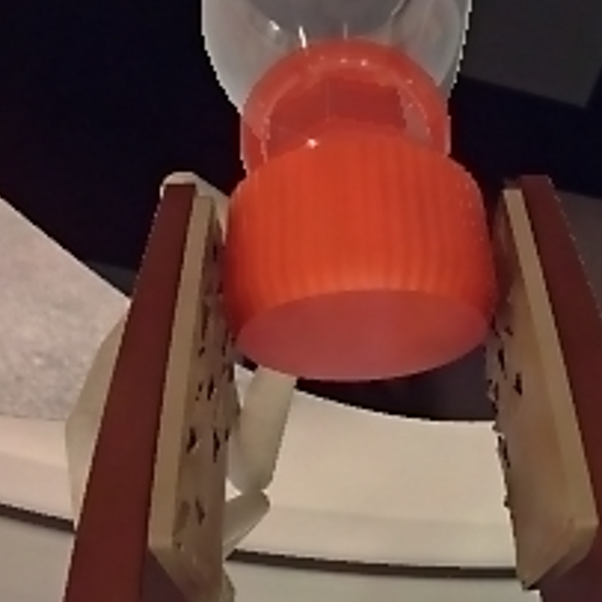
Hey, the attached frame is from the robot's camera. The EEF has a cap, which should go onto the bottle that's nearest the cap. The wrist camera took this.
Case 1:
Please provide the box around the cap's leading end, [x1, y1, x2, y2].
[227, 139, 481, 273]

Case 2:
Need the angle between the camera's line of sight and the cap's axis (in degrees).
59°

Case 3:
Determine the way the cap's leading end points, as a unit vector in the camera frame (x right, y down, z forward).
[-0.07, -0.81, 0.58]

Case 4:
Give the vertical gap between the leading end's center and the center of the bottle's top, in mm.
7.7 mm

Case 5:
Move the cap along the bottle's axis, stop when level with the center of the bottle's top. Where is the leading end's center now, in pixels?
(352, 182)

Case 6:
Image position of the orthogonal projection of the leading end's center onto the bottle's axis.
(353, 235)

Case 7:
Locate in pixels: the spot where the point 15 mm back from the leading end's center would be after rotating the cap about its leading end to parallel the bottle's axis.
(362, 298)

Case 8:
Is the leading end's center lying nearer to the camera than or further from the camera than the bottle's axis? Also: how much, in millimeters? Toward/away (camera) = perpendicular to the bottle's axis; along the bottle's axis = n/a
nearer, 2.8 mm

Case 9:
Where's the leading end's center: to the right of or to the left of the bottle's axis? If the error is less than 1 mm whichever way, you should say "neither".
neither

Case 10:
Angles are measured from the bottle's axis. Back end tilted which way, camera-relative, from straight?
Away from the camera.

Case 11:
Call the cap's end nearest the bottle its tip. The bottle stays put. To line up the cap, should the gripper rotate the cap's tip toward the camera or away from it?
Rotate the tip 25° away from the camera.
